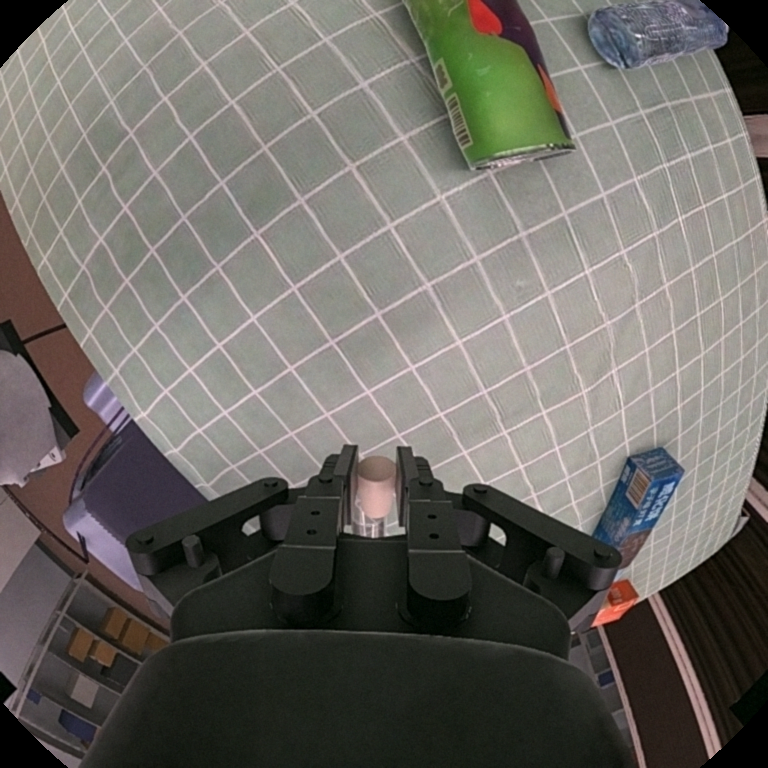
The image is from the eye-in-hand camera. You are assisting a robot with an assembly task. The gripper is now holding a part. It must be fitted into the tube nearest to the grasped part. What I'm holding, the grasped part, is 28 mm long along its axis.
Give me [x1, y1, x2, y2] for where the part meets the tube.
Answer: [330, 450, 430, 550]
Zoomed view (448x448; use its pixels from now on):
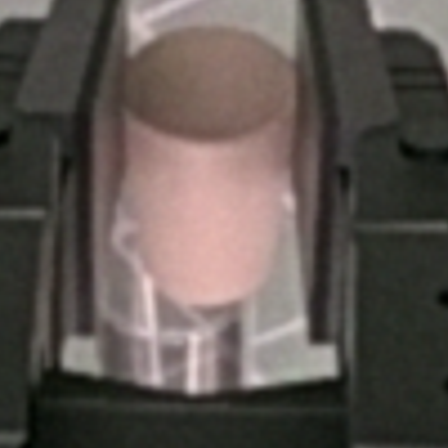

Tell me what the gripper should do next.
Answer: Shift the part 4.2 mm left and 1.5 mm closer to the camera. Then guide it straight in.

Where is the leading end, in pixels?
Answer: (206, 257)

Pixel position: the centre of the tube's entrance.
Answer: (170, 271)

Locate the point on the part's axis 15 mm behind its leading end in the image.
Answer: (208, 167)

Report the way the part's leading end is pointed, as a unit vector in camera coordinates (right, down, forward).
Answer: [-0.03, 0.88, 0.47]

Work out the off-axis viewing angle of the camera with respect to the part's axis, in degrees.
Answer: 41.5

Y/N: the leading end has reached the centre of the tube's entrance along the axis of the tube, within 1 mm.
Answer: Yes

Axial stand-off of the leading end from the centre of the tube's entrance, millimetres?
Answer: 0.7 mm

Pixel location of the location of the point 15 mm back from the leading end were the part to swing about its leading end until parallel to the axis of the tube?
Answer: (206, 166)

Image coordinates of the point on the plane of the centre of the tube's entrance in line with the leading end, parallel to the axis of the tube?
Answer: (206, 261)

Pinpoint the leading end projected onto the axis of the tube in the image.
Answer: (170, 267)
